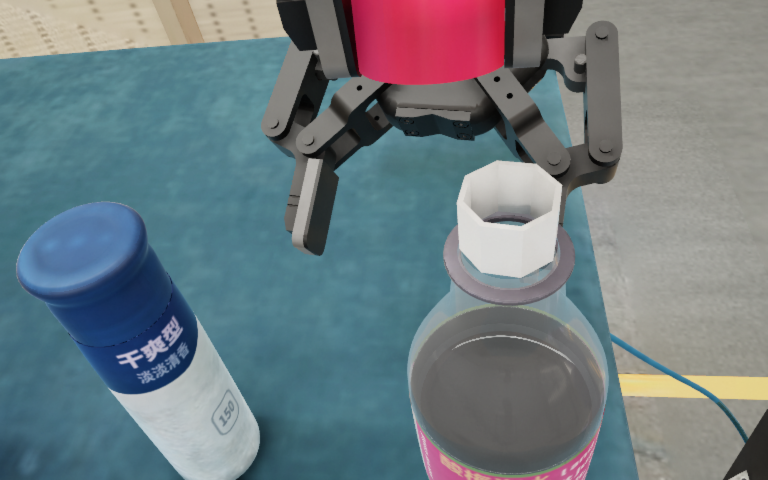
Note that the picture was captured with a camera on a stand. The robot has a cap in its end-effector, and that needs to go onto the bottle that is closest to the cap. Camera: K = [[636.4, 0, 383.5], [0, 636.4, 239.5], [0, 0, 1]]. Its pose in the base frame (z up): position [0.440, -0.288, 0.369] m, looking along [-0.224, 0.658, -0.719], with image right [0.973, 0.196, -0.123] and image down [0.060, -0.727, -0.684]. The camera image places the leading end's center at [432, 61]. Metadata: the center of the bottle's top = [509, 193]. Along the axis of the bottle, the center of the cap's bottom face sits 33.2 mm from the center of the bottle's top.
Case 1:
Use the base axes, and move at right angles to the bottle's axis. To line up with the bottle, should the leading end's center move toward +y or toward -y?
-y
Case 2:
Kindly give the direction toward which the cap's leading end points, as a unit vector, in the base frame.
[0.02, -0.27, -0.96]
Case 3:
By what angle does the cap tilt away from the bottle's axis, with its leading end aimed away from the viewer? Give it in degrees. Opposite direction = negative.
-15
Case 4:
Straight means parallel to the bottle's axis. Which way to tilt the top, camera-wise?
Toward the camera.
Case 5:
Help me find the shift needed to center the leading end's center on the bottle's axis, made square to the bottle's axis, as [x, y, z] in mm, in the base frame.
[16.1, -2.3, 0.0]
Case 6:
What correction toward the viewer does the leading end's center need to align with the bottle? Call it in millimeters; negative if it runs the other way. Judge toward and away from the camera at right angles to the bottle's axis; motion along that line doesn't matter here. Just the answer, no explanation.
4.2
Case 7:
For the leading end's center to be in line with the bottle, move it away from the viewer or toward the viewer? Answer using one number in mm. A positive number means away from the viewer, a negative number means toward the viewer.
-4.2
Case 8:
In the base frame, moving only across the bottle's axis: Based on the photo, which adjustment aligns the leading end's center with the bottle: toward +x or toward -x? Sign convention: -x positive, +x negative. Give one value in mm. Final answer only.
-16.1
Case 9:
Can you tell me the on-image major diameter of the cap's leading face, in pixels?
149 px
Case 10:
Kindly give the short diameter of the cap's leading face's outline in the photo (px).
42 px
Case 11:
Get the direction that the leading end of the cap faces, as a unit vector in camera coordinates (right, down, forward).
[0.09, 0.85, 0.51]
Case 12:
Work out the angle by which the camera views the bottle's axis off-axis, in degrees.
47 degrees
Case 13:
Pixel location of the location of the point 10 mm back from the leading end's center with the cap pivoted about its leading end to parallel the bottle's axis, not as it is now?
[428, 14]
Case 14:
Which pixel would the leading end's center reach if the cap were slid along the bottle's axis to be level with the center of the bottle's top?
[441, 184]
